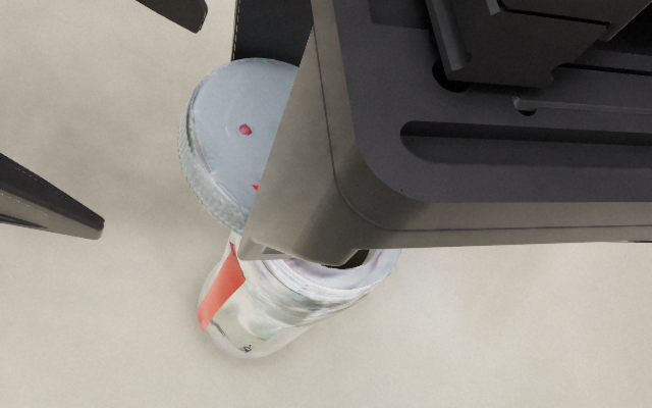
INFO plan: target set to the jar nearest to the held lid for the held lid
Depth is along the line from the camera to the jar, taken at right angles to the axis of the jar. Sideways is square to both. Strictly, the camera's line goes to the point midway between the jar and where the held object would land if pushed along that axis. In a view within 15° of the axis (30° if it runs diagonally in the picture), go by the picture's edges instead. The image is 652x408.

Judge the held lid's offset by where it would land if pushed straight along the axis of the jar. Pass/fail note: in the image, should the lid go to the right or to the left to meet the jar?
To the right
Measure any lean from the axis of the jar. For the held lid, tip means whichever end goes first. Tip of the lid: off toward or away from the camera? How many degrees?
Toward, 5°
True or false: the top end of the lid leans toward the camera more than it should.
False
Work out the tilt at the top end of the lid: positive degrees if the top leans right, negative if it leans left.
+6°
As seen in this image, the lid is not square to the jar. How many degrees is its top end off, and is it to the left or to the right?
6 degrees, to the right
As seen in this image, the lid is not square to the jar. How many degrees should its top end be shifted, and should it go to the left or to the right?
6 degrees, to the left
